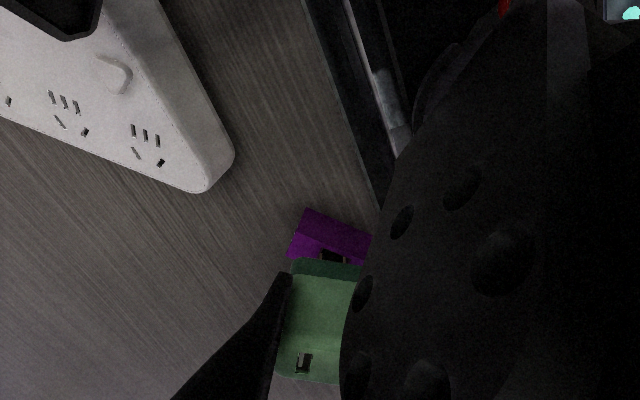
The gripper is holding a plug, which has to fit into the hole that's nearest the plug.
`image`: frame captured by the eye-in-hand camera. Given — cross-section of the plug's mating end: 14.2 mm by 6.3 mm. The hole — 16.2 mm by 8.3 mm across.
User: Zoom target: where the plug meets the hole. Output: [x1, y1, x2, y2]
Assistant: [240, 190, 380, 330]
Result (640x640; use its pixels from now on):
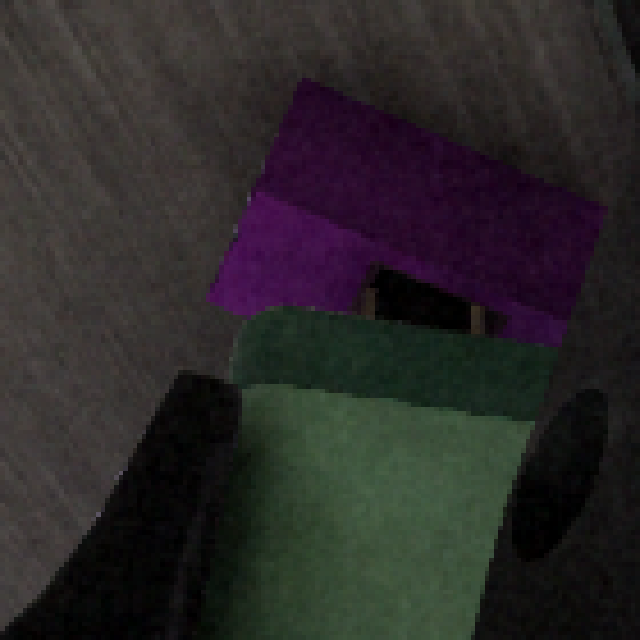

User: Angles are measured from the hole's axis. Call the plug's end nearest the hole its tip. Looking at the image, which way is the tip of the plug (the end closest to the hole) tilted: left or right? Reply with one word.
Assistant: left

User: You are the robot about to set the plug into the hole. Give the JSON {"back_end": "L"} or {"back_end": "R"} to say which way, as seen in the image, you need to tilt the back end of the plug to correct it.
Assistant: {"back_end": "L"}

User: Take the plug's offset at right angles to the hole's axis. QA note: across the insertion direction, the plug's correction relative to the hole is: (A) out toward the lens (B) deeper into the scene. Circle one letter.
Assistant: B

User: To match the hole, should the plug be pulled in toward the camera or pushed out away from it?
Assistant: Pushed out

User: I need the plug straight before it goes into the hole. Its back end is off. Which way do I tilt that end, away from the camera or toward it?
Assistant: Away from the camera.

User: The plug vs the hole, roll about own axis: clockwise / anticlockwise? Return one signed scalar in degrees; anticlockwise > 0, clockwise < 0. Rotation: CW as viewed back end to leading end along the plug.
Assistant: +13

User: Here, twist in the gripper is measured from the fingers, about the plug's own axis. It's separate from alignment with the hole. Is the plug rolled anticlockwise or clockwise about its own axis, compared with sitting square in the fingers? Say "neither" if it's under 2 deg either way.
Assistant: anticlockwise
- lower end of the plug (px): (419, 313)
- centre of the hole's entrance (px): (428, 313)
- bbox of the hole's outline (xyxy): [358, 266, 500, 360]
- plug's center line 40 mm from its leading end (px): (408, 591)
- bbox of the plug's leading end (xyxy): [357, 283, 482, 342]
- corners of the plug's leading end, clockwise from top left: (365, 283), (482, 302), (472, 342), (357, 323)
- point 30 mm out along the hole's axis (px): (390, 496)
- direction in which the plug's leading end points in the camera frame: [0.06, -0.48, 0.87]
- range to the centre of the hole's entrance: 17.4 cm

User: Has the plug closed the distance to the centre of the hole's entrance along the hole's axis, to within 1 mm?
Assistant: no
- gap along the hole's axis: 6.8 mm
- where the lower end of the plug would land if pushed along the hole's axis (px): (427, 277)
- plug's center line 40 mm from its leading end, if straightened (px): (359, 589)
